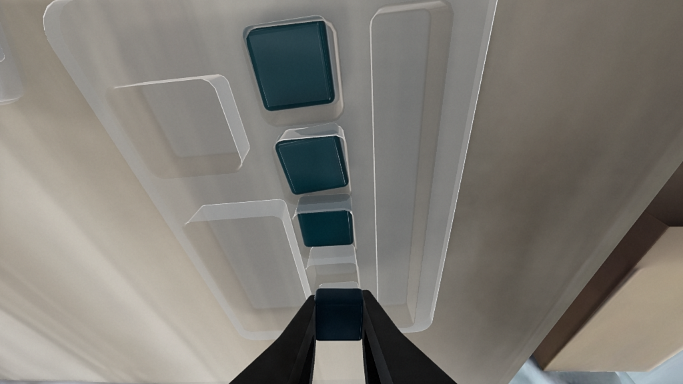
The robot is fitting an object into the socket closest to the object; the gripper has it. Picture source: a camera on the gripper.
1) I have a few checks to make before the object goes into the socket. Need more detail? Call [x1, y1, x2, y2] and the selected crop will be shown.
[270, 240, 390, 360]
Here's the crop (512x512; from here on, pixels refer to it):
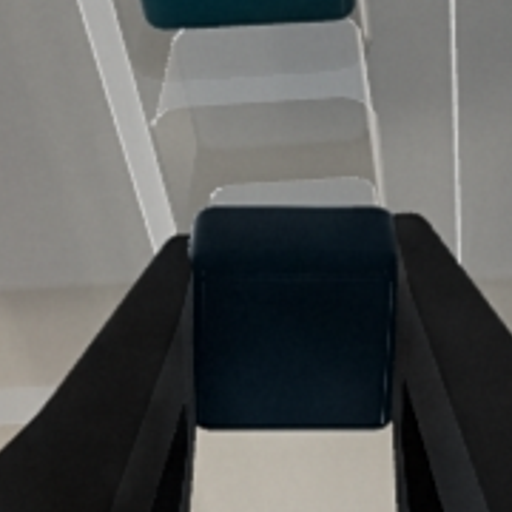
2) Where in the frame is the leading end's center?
(293, 280)
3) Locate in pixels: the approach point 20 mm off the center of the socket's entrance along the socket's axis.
(267, 376)
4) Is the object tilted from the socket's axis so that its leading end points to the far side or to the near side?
Far side
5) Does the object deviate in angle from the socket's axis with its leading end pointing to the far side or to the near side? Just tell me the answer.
Far side
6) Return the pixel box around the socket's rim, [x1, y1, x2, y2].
[145, 97, 386, 250]
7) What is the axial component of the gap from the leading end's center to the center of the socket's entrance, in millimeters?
6
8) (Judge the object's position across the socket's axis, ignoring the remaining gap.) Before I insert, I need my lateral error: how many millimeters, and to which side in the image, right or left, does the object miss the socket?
2 mm, right
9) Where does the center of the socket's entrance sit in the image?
(272, 178)
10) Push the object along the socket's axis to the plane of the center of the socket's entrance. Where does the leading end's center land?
(293, 230)
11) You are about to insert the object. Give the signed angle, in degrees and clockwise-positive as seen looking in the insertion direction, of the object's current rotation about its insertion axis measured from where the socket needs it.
+7°
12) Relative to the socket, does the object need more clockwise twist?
No.
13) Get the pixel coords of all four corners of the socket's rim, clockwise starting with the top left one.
(145, 112), (374, 97), (386, 238), (182, 250)
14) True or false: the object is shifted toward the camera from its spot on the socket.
False
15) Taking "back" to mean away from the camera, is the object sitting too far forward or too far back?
too far back
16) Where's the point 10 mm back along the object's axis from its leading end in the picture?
(294, 356)
